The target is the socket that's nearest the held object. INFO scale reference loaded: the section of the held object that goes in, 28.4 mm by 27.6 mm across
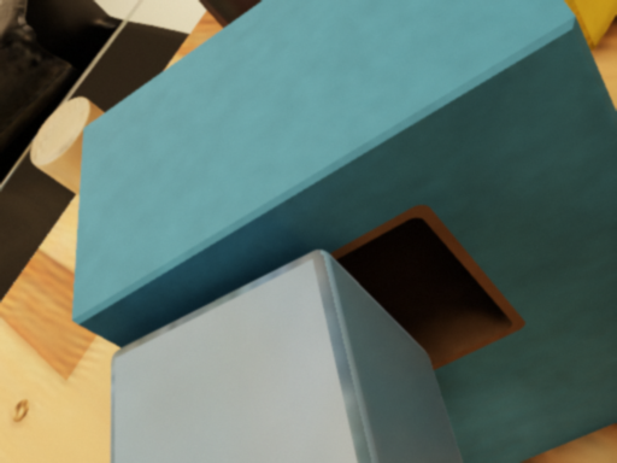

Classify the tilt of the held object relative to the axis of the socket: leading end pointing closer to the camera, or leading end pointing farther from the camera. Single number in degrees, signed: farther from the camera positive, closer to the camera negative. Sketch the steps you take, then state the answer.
Leading end at (278, 349)
10 mm back along its center line: (291, 426)
If it were straight, that would be at (291, 426)
The difference has a component of 0.9 px farther from the camera
At about 4.39 px/mm, that's 0.9 / 4.39 = 0.2 mm
Its rear end leans asin(0.2 / 10) = 1° that way, so its leading end points closer to the camera
Final answer: -1
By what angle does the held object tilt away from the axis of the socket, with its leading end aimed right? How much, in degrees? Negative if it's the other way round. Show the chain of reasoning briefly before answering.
Leading end at (278, 349)
10 mm back along its center line: (291, 426)
If it were straight, that would be at (291, 426)
The difference has a component of 0.5 px left
At about 9.16 px/mm, that's 0.5 / 9.16 = 0.1 mm
Its rear end leans asin(0.1 / 10) = 1° that way, so its leading end points right
Final answer: 1
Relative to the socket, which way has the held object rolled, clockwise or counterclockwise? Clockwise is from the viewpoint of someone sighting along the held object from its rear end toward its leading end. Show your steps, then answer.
Across its leading end, its midline runs from (184, 393) to (381, 301)
Matched to the socket, that would run from (188, 395) to (378, 298)
So it's rolled about 3° clockwise
Final answer: clockwise
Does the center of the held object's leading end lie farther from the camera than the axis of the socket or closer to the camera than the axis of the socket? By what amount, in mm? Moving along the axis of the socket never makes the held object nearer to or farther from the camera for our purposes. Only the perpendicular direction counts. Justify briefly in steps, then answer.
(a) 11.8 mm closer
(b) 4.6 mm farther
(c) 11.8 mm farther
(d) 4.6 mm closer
Leading end at (278, 349), socket at (372, 327)
Gap along the axis ≈ 3.2 mm
Pushed straight in, it lands at (275, 327)
Its miss has a component of 21.0 px closer to the camera
Scale that way ≈ 4.6 px/mm
Offset = 21.0 / 4.6 = 4.6 mm
Final answer: d
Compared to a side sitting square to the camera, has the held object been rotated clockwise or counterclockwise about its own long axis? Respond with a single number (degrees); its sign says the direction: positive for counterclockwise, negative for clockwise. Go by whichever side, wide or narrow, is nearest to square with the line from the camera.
27
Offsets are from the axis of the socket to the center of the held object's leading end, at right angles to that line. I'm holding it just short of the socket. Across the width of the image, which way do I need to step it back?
To the right.
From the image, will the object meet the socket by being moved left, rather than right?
No
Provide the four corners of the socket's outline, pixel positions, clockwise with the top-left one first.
(211, 328), (418, 213), (515, 325), (337, 410)
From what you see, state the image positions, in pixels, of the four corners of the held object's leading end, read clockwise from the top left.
(106, 348), (320, 239), (429, 350), (248, 429)
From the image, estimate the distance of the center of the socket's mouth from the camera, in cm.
9.4 cm
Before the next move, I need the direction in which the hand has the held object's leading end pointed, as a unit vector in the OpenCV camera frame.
[-0.16, -0.74, 0.65]
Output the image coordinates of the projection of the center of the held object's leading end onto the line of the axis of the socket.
(377, 348)
